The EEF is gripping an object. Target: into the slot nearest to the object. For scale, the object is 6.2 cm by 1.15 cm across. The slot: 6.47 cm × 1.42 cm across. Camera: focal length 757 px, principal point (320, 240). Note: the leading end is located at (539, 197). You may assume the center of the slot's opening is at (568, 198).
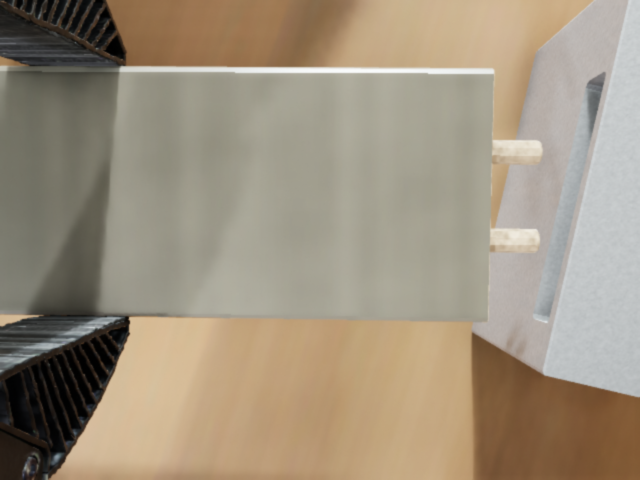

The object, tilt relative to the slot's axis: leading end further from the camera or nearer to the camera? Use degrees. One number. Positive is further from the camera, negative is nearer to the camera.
-0.3
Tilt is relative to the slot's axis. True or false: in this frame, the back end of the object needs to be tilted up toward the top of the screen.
True
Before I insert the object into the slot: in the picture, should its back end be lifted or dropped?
Lifted
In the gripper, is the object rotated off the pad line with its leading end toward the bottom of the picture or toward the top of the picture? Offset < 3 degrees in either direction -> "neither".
neither
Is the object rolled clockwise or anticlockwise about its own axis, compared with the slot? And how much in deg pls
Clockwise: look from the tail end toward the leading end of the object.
clockwise, 3.9 degrees
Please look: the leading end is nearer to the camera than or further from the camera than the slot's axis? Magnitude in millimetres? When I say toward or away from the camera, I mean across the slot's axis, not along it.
nearer, 7 mm
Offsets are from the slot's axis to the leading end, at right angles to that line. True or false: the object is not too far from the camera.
True
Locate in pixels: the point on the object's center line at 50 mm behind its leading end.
(338, 194)
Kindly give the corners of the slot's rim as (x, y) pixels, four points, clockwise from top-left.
(587, 81), (607, 69), (548, 323), (532, 317)
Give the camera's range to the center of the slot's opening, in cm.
20.6 cm
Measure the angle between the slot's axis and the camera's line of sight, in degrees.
73.2 degrees
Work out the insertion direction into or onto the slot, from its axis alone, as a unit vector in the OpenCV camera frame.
[0.97, 0.23, 0.00]
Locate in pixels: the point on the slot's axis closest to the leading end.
(533, 190)
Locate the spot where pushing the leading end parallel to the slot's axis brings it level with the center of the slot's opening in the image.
(574, 205)
